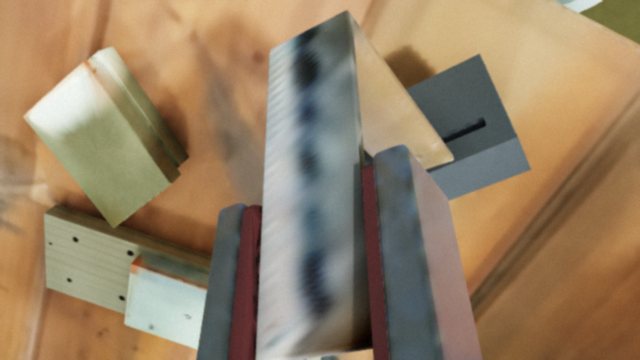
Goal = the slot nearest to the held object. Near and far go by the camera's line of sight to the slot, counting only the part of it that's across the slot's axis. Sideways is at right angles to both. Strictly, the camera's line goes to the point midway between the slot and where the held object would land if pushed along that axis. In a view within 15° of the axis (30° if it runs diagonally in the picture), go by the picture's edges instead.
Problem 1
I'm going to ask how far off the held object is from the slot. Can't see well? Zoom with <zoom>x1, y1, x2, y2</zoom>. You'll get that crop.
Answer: <zoom>280, 0, 540, 260</zoom>
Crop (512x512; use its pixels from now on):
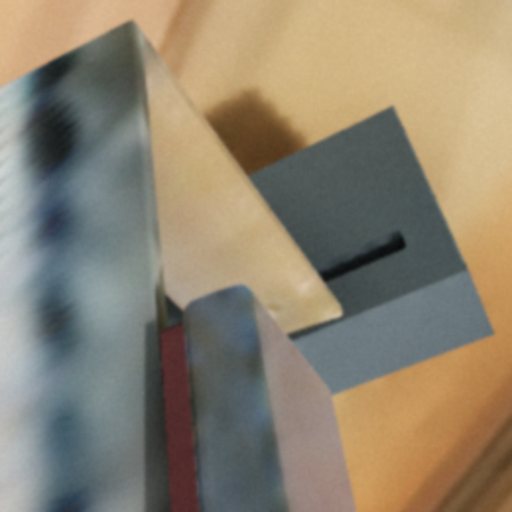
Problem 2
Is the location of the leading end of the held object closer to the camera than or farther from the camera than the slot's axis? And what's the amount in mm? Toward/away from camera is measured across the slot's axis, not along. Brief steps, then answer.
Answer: Leading end at (281, 330), slot at (341, 264)
Gap along the axis ≈ 5.9 mm
Pushed straight in, it lands at (295, 347)
Its miss has a component of 45.0 px closer to the camera
Scale that way ≈ 5.2 px/mm
Offset = 45.0 / 5.2 = 8.7 mm
Answer: closer, 8.7 mm
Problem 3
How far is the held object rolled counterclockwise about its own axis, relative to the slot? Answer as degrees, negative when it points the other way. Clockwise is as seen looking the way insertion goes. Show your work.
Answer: Across its leading end, its midline runs from (224, 349) to (342, 310)
Matched to the slot, that would run from (225, 354) to (341, 305)
So it's rolled about 6° clockwise
Answer: -6
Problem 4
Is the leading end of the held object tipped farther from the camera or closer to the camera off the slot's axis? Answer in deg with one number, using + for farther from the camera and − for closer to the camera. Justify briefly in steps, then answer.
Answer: If it were straight, the held object would be seen about 35° from end-on
It's seen about 36° from end-on
Its back end leans 36 - 35 = 1° farther from the camera, so its leading end points closer to the camera
Answer: -1
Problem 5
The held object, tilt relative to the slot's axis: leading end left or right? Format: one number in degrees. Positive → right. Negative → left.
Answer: 1
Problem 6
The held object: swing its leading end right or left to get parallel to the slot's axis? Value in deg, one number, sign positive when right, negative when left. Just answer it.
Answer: -1
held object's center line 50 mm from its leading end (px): (118, 129)
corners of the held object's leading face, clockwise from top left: (223, 343), (341, 304), (344, 317), (225, 355)
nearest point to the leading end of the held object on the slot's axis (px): (329, 245)
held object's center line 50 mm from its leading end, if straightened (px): (125, 126)
